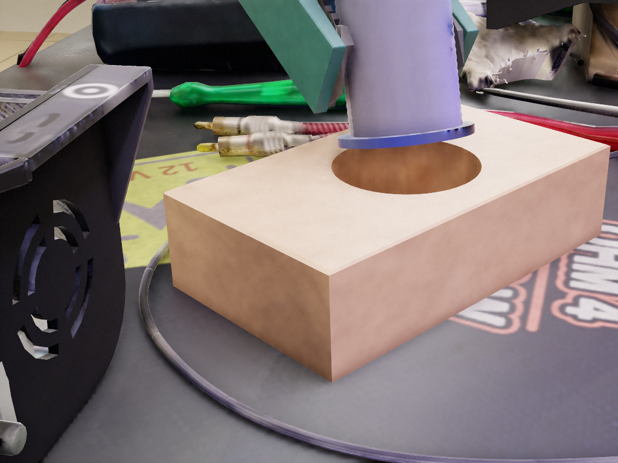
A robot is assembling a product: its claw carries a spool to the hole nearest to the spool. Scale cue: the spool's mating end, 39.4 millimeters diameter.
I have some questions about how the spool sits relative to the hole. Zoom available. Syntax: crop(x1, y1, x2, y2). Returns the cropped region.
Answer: crop(190, 0, 500, 310)
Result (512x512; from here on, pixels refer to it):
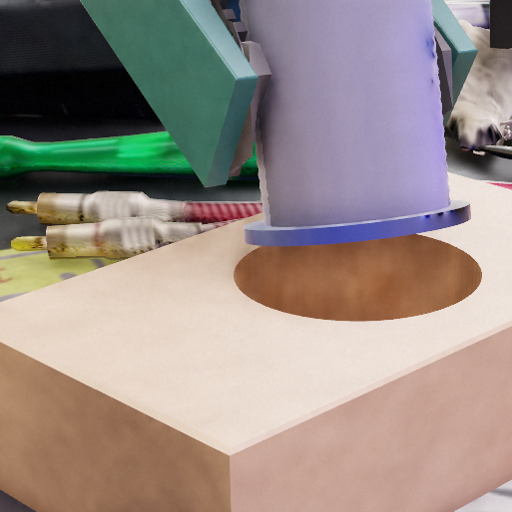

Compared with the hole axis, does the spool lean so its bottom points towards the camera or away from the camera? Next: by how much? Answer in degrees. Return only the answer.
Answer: towards, 14.4 deg

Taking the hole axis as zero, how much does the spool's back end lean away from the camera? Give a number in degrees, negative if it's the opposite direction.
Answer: 14.4

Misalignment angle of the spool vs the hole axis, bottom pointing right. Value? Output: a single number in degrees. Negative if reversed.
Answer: 5.9

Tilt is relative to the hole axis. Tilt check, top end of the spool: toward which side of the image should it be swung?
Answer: Right

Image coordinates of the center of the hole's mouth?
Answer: (356, 271)

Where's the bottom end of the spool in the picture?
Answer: (356, 228)

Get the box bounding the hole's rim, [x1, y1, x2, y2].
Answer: [233, 228, 481, 321]

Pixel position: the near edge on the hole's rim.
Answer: (356, 321)

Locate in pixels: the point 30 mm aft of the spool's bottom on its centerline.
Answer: (340, 53)

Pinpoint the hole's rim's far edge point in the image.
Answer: (357, 228)

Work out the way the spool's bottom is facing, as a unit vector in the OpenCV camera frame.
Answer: [0.11, 0.98, 0.19]

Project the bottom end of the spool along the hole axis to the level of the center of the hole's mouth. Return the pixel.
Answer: (356, 271)

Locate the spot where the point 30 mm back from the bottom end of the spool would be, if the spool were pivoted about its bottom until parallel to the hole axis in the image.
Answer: (358, 58)
